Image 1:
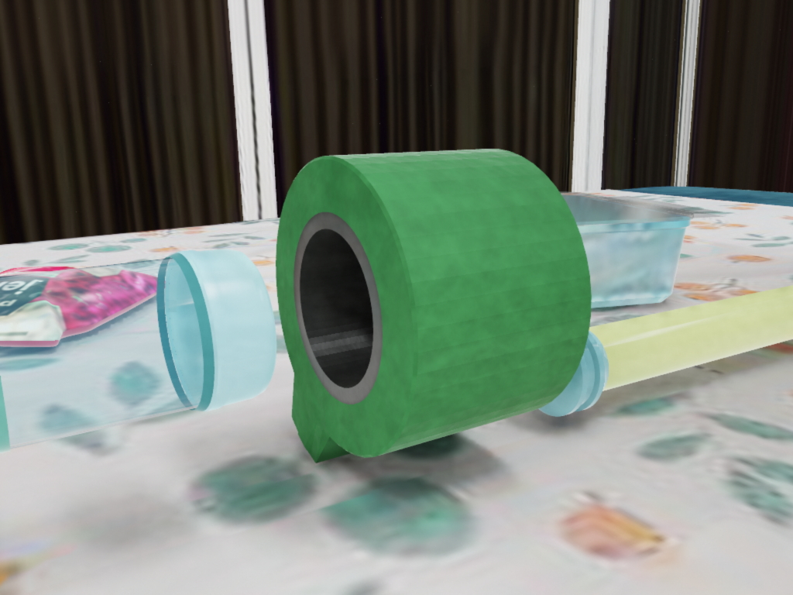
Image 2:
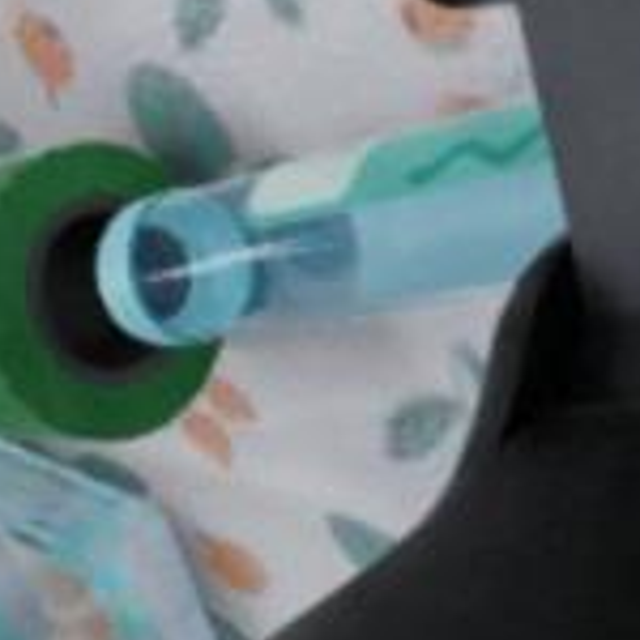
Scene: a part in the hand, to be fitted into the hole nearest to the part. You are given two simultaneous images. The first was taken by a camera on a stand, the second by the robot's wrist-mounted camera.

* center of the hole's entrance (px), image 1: (333, 308)
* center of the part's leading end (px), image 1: (249, 321)
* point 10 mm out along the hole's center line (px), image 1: (292, 315)
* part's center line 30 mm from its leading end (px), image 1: (96, 347)
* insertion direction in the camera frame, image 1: [0.85, -0.14, 0.51]
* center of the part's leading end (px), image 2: (154, 272)
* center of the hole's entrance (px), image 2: (109, 290)
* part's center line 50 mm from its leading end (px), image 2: (312, 242)
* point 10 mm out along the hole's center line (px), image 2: (135, 286)
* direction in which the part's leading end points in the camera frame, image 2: [-0.66, 0.24, 0.72]
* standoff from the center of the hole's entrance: 20.8 mm
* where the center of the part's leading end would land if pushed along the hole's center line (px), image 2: (99, 281)
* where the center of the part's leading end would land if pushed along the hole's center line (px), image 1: (339, 307)
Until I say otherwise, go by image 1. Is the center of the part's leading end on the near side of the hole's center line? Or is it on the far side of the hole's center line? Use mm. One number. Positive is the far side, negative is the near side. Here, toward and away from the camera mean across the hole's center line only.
-3.1
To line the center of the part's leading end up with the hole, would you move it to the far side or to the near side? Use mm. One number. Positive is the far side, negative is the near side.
3.1
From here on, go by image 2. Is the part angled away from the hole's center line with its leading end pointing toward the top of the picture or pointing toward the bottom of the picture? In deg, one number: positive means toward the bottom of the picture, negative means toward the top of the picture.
1
